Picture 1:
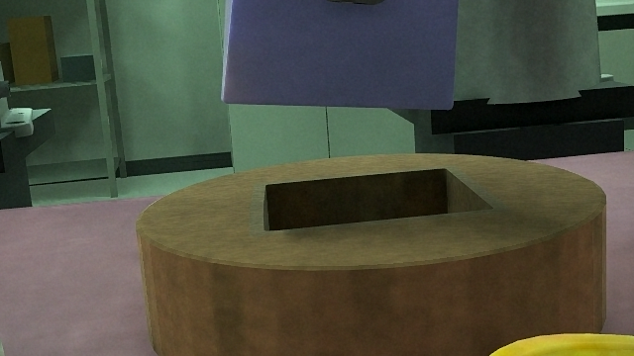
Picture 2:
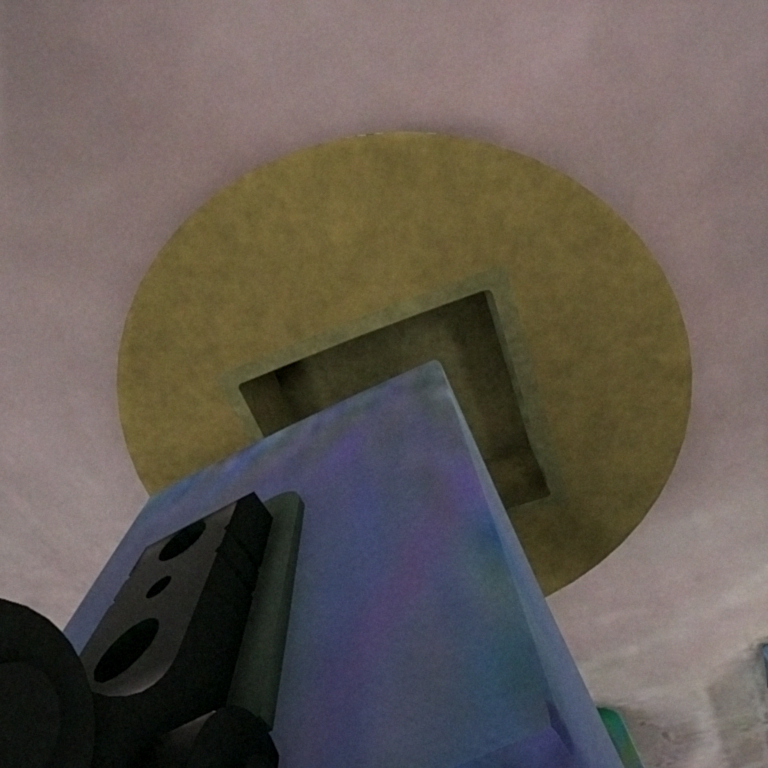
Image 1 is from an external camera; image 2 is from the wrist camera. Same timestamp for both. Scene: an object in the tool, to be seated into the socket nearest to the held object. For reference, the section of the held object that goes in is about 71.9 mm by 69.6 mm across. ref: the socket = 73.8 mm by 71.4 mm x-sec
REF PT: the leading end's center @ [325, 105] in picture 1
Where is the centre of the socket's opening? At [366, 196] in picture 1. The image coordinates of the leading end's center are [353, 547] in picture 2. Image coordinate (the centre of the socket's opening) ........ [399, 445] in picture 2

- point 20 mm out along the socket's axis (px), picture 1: [362, 140]
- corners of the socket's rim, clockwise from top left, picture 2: [227, 381], [490, 287], [553, 501], [332, 560]
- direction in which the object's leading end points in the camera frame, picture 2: [-0.04, -0.33, 0.94]
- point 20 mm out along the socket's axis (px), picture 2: [400, 489]
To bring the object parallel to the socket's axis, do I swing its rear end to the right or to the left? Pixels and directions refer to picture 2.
left
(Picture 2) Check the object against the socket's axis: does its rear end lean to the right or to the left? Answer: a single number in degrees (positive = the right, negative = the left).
+3
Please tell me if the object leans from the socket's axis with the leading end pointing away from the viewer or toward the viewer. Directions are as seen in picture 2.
away
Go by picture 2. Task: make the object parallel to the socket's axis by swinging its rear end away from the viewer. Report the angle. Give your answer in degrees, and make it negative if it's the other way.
+8
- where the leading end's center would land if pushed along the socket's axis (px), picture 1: [331, 200]
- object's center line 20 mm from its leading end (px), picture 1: [326, 46]
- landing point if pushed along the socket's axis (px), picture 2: [362, 462]
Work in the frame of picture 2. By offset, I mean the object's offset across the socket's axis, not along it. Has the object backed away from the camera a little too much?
Yes
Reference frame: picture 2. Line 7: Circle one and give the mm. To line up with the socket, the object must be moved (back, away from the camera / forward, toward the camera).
Forward, toward the camera, 6.6 mm
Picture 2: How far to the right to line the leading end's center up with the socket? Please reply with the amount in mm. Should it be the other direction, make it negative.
+10.7
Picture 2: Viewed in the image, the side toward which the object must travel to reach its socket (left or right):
Right
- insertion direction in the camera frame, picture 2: [0.02, -0.46, 0.89]
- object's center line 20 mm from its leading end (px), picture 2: [351, 612]
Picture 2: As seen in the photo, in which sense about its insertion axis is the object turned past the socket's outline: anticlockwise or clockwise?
anticlockwise
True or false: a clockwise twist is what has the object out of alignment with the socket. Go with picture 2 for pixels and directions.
False
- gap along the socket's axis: 33.6 mm
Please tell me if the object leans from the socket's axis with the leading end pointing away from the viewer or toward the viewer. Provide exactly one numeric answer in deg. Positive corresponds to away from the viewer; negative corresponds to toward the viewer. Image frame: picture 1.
-6
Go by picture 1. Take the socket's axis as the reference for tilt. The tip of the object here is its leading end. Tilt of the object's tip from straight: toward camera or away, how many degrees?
Toward, 6°
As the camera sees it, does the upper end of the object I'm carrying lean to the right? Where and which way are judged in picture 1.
Yes
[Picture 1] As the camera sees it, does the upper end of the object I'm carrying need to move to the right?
No
